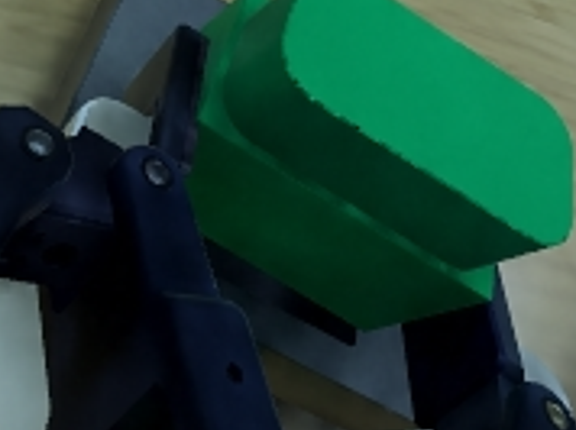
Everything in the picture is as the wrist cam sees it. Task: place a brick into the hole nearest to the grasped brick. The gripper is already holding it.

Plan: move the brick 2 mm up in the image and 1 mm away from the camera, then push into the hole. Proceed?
No. That move goes the wrong way. Twist the brick 3° counterclockwise, as seen from its back end. Move the brick 2 mm down in the image and 1 mm away from the camera. Then slide it straight in.
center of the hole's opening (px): (248, 207)
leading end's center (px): (263, 188)
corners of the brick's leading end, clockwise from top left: (168, 55), (391, 195), (367, 334), (112, 181)
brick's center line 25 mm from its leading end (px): (328, 155)
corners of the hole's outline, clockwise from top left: (149, 77), (375, 202), (354, 348), (97, 213)
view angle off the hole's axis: 33°
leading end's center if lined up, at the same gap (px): (271, 196)
